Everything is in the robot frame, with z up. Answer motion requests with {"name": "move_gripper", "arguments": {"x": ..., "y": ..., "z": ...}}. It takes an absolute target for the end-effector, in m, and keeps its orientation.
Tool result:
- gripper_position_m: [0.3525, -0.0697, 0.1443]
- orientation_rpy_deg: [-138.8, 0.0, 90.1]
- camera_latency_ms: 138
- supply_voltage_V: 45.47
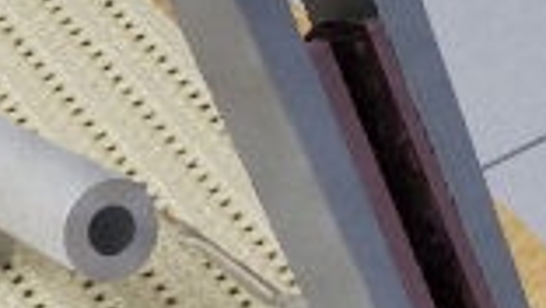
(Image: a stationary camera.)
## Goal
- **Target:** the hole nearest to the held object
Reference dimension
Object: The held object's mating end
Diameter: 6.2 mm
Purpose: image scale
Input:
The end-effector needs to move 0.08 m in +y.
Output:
{"name": "move_gripper", "arguments": {"x": 0.3525, "y": 0.0103, "z": 0.1443}}

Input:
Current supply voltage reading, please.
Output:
45.47 V
